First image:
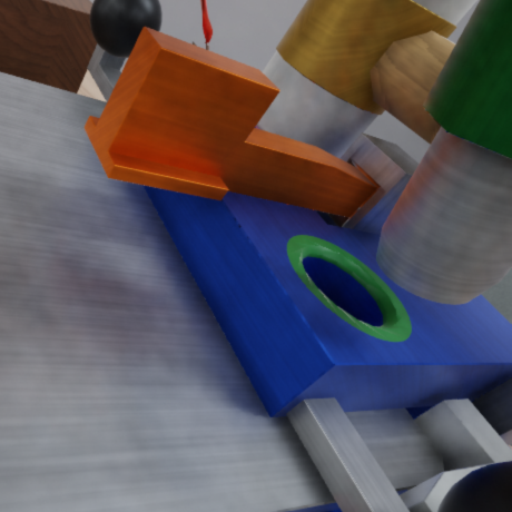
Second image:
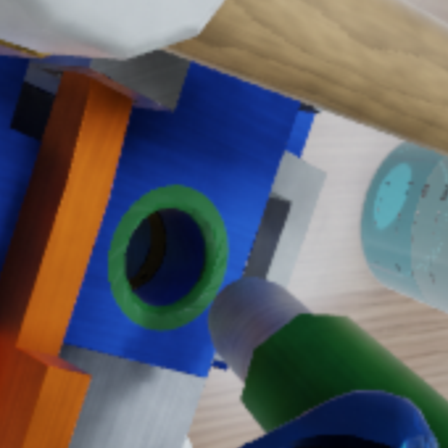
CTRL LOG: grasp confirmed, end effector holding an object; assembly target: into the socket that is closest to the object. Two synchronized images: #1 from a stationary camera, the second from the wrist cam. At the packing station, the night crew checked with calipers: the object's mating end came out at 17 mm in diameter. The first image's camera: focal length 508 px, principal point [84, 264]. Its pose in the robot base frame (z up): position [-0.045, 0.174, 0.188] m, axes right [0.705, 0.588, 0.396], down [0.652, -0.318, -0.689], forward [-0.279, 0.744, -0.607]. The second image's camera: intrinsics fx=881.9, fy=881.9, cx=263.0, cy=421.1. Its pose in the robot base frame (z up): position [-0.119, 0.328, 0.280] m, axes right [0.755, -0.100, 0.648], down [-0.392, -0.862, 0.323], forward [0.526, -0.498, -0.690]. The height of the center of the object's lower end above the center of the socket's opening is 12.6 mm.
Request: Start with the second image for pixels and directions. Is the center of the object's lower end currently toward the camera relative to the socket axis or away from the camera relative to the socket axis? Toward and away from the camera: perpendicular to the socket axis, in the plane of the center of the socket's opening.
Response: Away
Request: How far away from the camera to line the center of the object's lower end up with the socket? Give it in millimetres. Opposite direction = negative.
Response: -9.8
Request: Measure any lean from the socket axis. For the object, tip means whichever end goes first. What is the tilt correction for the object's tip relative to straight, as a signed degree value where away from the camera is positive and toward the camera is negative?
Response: -8°
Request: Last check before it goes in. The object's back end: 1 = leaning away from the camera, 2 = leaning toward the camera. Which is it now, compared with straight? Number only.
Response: 2
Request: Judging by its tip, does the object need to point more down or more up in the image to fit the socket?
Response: down
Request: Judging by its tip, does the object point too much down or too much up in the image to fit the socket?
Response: up
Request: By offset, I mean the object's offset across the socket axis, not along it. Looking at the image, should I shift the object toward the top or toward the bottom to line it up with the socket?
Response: Shift it toward the top of the image.
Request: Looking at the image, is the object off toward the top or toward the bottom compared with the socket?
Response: It's off toward the bottom of the image.
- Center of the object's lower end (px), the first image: [422, 274]
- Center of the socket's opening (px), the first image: [348, 284]
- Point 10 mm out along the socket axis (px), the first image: [387, 246]
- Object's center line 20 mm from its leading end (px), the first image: [502, 160]
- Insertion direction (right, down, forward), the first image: [-0.40, 0.69, 0.61]
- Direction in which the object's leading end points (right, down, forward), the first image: [-0.13, 0.78, 0.61]
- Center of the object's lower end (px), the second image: [242, 312]
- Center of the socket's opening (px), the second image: [170, 260]
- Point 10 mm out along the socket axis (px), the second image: [203, 271]
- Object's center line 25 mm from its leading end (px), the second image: [308, 378]
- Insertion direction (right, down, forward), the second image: [-0.65, -0.32, 0.69]
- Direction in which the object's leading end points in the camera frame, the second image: [-0.45, -0.52, 0.73]
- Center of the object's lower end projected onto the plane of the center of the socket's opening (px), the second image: [201, 297]
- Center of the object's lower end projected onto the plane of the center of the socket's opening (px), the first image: [364, 324]
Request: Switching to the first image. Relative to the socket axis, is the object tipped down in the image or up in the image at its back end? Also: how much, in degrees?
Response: Up, 13°
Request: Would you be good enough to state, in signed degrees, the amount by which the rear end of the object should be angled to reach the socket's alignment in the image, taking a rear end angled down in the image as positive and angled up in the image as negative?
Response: +13°
